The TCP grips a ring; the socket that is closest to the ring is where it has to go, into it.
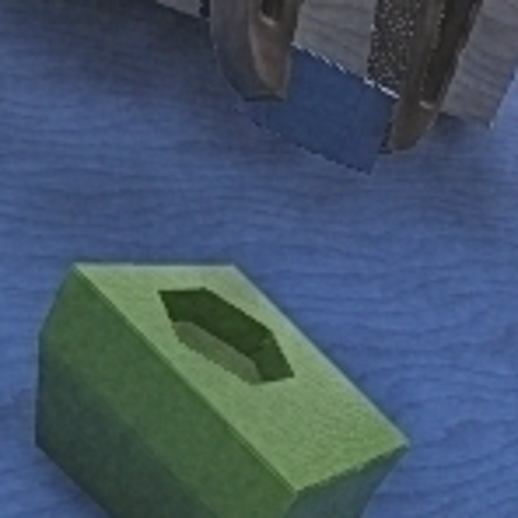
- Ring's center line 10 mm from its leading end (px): (325, 75)

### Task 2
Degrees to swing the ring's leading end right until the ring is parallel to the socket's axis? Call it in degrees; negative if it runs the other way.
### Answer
-12

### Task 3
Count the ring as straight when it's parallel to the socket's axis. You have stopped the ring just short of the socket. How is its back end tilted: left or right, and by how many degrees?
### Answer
Left, 12°
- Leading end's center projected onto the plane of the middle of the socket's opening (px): (222, 285)

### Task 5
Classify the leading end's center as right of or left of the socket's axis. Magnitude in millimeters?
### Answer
Left, 4.9 mm

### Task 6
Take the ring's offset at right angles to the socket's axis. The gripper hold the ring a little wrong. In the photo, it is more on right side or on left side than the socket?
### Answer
Left side
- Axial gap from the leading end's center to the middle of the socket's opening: 28.5 mm
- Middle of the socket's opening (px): (228, 334)
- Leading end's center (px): (304, 142)

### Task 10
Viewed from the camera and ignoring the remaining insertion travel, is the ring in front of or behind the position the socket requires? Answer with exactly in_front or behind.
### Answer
behind

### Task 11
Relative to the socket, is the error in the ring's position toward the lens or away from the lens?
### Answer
Away from the lens

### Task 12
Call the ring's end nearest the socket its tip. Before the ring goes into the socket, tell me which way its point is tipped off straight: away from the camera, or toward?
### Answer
Toward
